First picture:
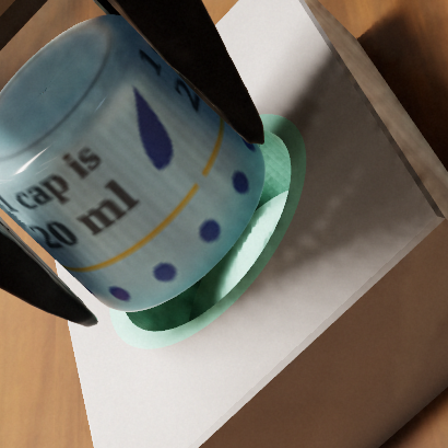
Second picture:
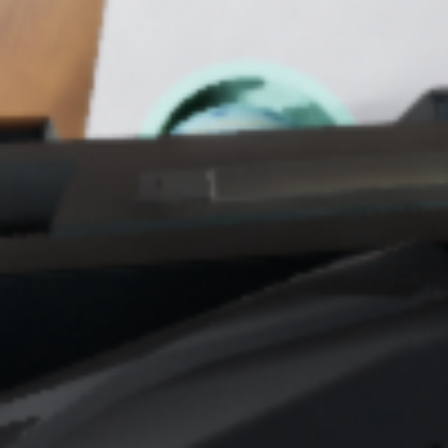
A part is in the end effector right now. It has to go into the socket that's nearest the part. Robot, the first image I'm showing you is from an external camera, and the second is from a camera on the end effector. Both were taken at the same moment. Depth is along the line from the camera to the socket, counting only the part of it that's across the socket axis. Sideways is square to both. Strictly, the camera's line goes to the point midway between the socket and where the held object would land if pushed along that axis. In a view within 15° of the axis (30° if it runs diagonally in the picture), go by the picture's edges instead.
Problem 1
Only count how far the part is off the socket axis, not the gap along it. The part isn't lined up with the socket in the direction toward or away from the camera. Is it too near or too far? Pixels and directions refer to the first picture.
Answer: Too near
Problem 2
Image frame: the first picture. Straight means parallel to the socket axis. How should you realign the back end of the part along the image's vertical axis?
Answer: Tilt it down
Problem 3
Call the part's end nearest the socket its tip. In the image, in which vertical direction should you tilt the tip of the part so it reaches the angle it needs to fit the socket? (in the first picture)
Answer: Up
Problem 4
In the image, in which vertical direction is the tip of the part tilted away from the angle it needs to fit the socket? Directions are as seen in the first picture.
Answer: Down
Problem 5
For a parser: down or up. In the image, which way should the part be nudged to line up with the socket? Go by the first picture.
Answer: up
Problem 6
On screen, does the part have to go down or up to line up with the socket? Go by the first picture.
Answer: Up
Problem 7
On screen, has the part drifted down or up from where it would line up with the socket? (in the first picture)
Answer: Down
